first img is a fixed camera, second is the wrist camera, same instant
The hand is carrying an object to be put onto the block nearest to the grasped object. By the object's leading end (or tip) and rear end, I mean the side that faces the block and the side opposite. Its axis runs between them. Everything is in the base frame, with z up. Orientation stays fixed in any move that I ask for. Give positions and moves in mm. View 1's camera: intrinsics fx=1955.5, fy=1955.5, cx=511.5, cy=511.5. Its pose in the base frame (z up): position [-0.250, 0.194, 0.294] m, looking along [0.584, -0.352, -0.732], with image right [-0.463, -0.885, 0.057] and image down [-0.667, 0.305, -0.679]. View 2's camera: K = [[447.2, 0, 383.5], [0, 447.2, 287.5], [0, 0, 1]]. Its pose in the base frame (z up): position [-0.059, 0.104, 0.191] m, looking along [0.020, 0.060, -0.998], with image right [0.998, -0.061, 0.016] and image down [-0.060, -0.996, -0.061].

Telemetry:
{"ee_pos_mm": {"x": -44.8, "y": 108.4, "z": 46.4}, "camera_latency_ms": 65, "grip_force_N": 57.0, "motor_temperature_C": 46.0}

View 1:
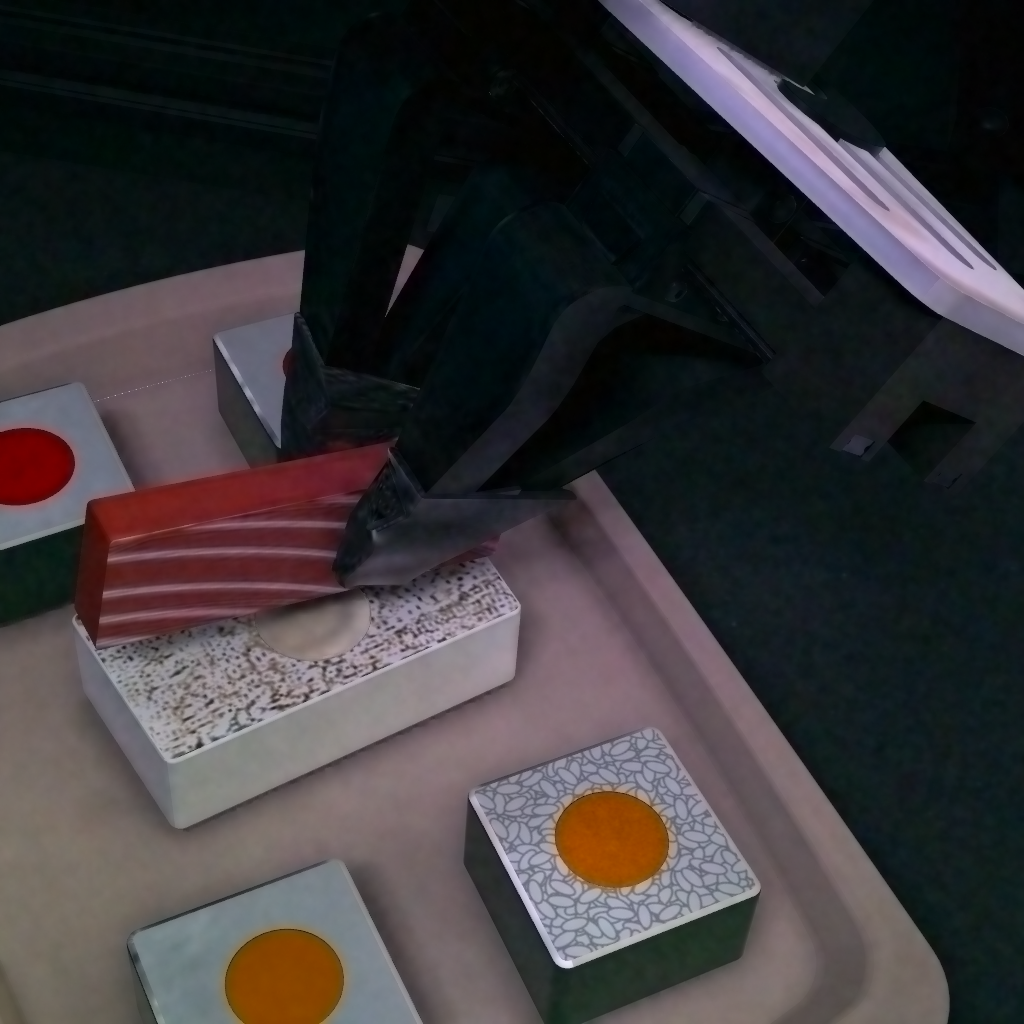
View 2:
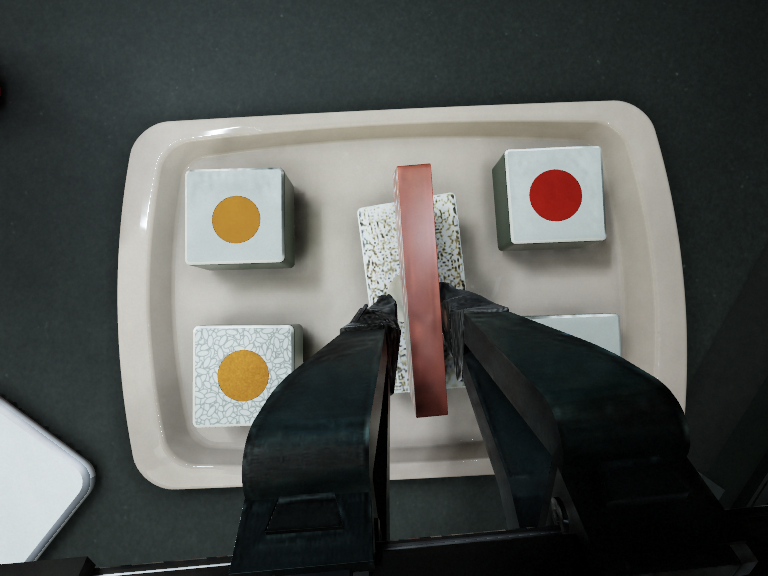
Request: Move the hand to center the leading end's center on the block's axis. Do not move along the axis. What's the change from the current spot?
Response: {"x": 1.4, "y": -2.0, "z": 0.0}

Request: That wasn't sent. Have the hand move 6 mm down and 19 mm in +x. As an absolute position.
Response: {"x": -25.8, "y": 108.4, "z": 40.4}

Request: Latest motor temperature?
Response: 46.0 C
